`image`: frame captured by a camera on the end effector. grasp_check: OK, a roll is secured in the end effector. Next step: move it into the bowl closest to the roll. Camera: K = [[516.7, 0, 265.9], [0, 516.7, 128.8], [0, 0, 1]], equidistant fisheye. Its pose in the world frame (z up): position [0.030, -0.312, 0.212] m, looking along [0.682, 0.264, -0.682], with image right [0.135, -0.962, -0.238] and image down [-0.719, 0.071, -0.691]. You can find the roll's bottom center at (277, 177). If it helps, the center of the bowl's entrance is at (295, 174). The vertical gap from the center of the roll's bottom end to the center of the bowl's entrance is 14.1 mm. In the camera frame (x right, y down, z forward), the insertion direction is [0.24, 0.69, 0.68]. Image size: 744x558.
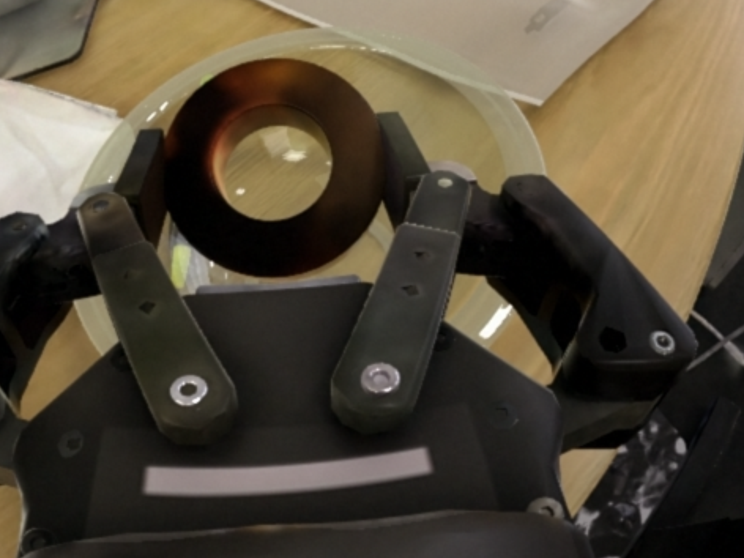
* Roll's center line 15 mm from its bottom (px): (272, 163)
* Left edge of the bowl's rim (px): (94, 238)
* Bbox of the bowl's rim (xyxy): [94, 40, 520, 391]
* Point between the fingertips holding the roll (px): (269, 142)
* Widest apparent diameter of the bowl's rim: 433 px
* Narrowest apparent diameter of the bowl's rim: 340 px
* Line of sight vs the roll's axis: 17°
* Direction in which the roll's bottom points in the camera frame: [0.12, 0.35, 0.93]
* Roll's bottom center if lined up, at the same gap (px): (286, 147)
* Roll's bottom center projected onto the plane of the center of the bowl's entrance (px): (287, 203)
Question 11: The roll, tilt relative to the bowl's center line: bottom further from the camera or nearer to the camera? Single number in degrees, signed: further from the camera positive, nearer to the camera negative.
+25
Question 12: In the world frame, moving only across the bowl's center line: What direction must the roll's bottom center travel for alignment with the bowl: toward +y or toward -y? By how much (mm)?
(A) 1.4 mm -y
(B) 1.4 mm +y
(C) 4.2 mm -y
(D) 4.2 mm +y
A
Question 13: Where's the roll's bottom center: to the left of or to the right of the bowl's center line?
Left
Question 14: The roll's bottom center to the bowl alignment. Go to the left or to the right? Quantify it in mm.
Right, 5.7 mm
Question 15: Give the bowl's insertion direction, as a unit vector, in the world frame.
[0.00, 0.00, -1.00]
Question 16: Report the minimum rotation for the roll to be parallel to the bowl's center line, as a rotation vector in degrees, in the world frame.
[-9, 23, 0]
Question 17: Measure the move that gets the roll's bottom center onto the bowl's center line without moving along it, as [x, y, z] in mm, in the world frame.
[12.8, -1.4, 0.0]
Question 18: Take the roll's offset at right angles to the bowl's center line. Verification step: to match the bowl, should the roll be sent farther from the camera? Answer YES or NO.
YES
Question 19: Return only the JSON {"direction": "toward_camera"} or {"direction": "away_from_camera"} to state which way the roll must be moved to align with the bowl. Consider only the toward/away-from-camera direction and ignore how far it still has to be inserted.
{"direction": "away_from_camera"}
